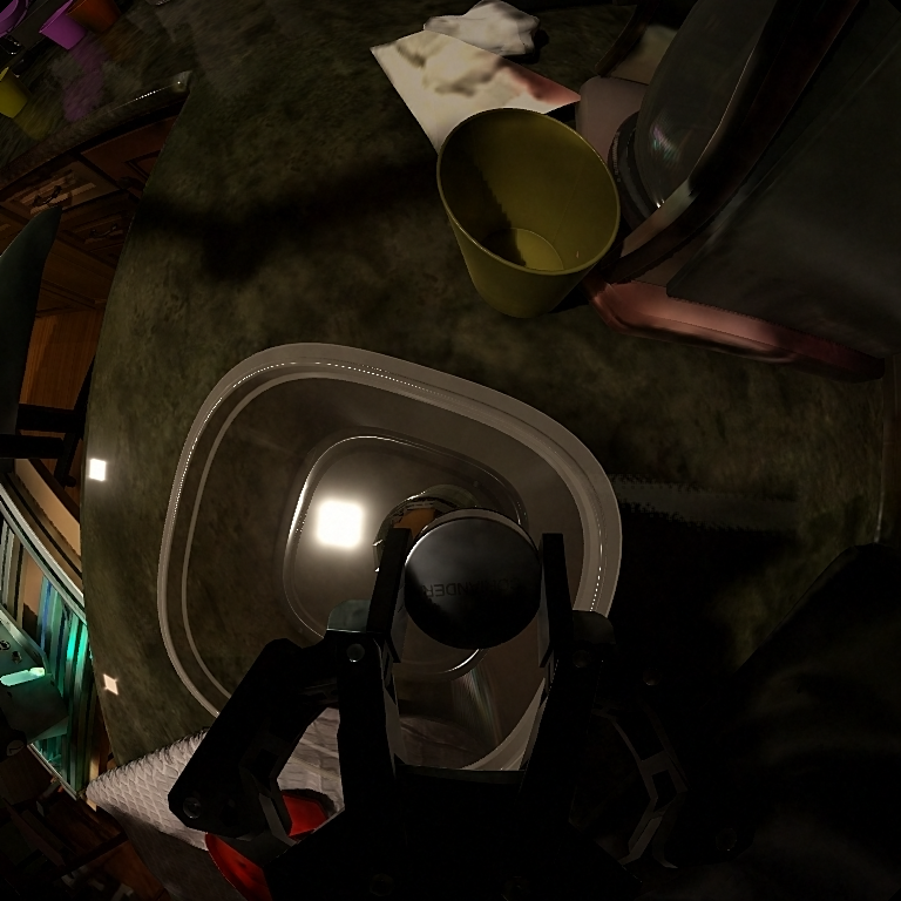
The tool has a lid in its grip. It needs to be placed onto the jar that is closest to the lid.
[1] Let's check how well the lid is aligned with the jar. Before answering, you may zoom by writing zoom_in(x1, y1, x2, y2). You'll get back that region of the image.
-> zoom_in(300, 390, 650, 740)
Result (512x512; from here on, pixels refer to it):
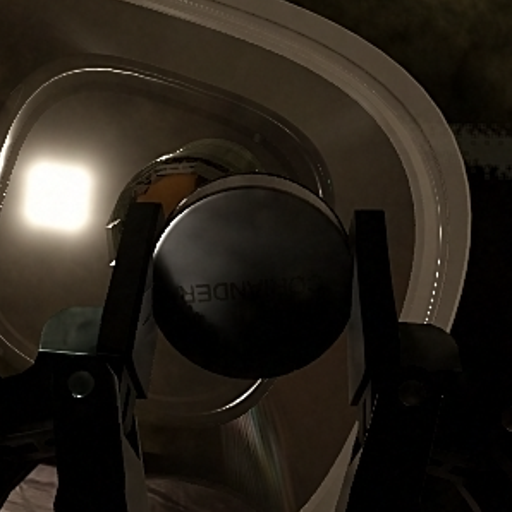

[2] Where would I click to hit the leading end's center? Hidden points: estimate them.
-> (252, 267)

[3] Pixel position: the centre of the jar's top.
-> (181, 242)

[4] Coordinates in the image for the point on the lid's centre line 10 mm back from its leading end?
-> (251, 281)

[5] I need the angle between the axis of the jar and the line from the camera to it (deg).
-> 15 degrees

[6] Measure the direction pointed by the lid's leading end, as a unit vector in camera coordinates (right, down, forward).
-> [0.09, -0.03, 1.00]

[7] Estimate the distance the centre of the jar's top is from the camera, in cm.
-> 15.3 cm

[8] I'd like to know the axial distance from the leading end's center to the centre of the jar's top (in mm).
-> 8.1 mm

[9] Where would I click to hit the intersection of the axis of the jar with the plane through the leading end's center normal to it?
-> (176, 250)

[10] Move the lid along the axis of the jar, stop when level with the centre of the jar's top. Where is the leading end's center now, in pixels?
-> (254, 258)

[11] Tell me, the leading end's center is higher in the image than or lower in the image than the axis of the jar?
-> lower

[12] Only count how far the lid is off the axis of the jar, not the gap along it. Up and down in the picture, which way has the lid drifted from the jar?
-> Down

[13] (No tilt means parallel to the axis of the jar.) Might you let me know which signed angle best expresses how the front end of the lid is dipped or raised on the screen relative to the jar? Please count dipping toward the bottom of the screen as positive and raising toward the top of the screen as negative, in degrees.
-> -3°

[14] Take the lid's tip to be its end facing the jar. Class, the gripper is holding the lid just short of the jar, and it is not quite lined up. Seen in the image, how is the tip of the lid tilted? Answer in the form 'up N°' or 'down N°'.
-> up 3°

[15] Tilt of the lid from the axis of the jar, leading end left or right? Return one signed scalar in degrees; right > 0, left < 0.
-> 0

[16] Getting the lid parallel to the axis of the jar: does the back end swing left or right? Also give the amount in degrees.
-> 0 degrees

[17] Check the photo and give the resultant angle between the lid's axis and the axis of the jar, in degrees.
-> 3 degrees

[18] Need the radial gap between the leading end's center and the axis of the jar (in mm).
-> 17.8 mm
